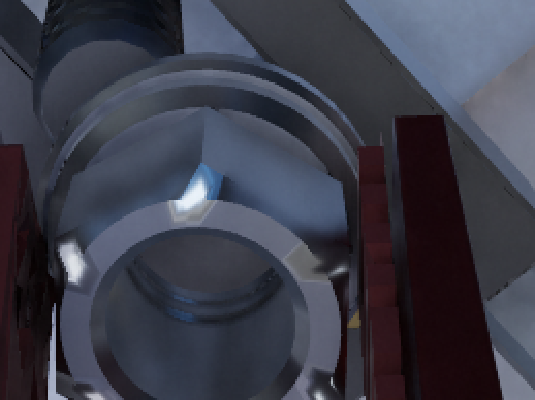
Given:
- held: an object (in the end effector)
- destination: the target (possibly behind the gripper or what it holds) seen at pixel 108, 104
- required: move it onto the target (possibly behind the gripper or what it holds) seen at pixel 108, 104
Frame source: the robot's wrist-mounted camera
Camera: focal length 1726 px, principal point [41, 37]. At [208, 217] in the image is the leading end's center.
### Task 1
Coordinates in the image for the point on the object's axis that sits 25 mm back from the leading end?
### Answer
[199, 330]
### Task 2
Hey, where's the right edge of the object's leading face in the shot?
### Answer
[382, 218]
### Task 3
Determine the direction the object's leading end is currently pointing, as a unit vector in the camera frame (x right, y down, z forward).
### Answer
[0.12, -0.26, 0.96]
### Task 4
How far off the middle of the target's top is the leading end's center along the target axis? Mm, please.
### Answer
3 mm
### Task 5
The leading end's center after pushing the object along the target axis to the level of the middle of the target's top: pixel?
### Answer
[207, 205]
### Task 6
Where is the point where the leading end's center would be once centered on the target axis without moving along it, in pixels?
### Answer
[107, 113]
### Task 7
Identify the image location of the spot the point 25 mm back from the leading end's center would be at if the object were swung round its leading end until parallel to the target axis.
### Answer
[219, 337]
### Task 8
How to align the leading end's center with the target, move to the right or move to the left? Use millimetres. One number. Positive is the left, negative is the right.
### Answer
+9
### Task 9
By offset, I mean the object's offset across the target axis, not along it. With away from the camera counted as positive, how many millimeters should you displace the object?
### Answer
-10 mm
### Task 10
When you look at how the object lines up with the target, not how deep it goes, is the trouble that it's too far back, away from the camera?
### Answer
Yes
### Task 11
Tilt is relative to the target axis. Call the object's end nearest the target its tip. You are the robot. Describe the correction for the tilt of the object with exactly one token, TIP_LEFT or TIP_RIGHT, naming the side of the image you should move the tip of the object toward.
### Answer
TIP_LEFT
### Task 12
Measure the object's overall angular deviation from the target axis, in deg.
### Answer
4°
